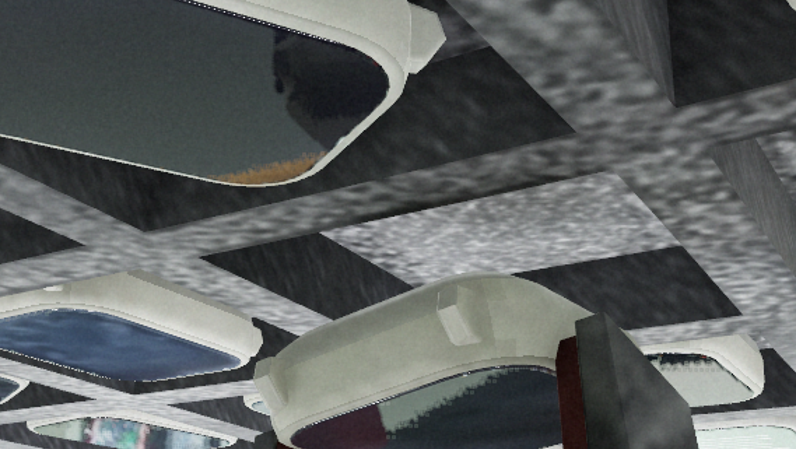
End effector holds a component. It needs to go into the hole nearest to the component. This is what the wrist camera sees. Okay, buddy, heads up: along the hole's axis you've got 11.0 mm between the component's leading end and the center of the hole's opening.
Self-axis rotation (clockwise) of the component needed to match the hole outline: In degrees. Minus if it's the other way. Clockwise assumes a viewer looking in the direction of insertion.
2

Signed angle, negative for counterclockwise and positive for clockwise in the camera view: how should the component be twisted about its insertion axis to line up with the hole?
2°

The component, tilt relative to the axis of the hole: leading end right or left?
Left

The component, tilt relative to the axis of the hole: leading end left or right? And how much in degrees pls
11° left

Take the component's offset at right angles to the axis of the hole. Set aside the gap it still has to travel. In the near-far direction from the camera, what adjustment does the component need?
Move it farther from the camera.

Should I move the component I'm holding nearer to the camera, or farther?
I should move it farther.
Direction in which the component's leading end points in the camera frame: [-0.16, -0.94, 0.31]

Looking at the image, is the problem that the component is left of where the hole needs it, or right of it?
It's left of it.
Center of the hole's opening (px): (488,286)

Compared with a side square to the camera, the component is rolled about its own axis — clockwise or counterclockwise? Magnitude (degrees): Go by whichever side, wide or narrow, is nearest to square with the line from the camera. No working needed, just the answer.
27° counterclockwise
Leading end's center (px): (458,337)
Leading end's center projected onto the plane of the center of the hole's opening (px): (458,258)
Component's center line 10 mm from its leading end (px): (471,409)

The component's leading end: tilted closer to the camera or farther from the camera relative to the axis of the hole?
Farther
